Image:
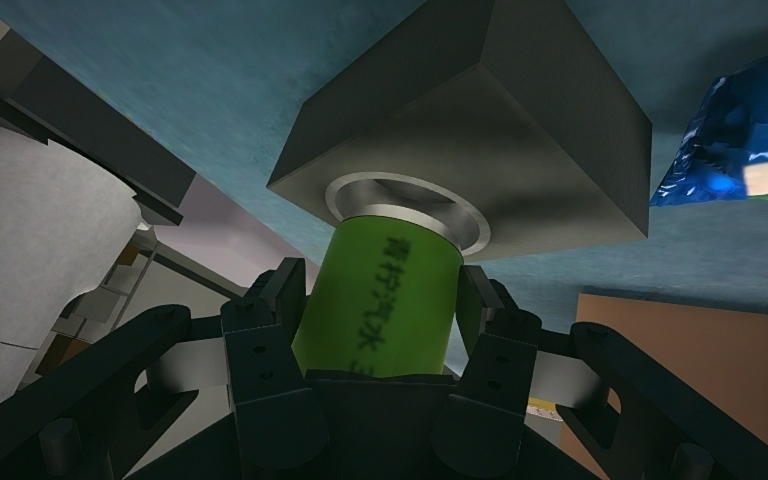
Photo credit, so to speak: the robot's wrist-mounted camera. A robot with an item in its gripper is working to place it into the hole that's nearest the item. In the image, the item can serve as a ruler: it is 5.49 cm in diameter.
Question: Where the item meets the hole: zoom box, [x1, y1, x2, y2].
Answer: [250, 150, 550, 450]
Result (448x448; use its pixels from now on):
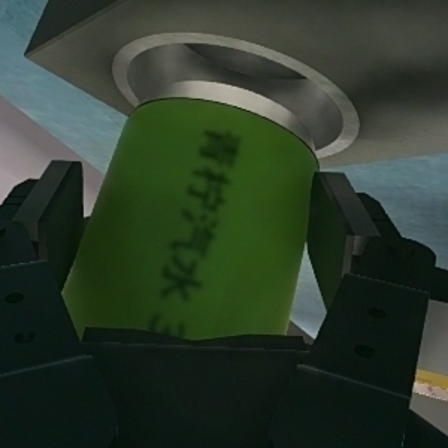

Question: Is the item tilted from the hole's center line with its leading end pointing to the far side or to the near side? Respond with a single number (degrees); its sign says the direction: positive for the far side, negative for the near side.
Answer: 3

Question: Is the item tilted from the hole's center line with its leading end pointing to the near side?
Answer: No

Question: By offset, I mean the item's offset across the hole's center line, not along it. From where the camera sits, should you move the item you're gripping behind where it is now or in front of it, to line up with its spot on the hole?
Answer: In front

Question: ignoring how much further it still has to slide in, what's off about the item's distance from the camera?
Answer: it's too far
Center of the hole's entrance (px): [232, 106]
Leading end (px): [227, 129]
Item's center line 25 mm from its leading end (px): [203, 210]
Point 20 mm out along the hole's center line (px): [212, 174]
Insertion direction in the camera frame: [0.27, -0.89, 0.38]
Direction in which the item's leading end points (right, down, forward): [0.27, -0.86, 0.43]
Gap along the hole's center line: 2.4 mm
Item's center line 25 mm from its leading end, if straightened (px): [203, 212]
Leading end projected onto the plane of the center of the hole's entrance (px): [229, 121]
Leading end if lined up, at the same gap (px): [229, 114]
